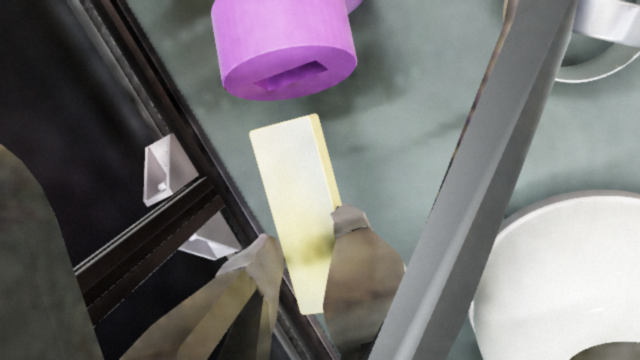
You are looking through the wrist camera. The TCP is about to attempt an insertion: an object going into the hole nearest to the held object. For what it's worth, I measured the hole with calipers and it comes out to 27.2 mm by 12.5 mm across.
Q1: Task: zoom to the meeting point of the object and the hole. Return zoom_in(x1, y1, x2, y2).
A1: zoom_in(110, 0, 460, 350)
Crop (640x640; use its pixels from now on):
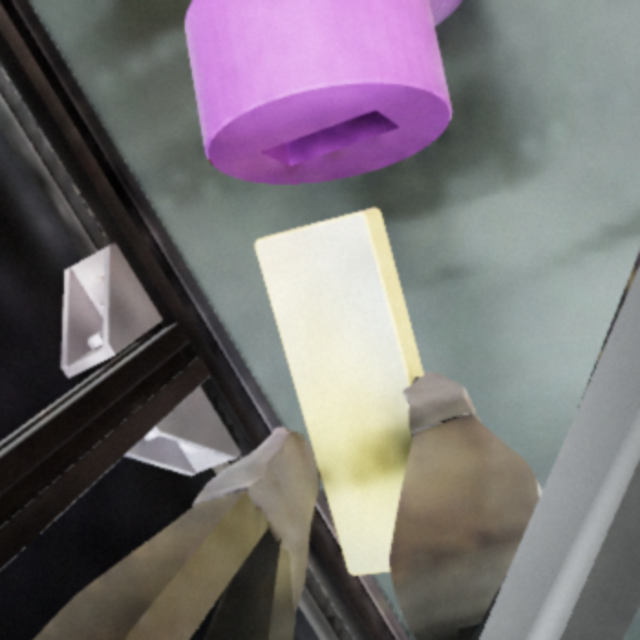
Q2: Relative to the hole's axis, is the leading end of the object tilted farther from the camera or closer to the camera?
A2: Closer
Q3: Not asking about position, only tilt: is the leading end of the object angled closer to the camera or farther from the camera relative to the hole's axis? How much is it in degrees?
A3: Closer, 17 deg
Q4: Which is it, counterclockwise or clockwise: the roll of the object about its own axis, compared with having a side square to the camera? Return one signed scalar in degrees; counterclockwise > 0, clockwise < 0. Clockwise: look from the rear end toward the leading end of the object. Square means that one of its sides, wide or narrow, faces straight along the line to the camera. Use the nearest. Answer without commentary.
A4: 22
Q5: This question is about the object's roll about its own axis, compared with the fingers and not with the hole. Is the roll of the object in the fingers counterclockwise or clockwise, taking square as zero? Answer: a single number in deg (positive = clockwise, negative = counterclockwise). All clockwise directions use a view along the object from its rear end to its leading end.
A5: -6
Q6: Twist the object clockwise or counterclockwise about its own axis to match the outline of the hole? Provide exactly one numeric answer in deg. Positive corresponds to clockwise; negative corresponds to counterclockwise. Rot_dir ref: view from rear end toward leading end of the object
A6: -3
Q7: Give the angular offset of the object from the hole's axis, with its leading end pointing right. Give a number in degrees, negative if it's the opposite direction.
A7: -5
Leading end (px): (316, 223)
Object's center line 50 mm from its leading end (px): (378, 447)
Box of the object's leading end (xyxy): [252, 205, 380, 240]
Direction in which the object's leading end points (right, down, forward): [-0.26, -0.96, -0.14]
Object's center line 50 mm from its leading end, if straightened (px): (359, 461)
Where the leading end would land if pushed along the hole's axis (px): (302, 148)
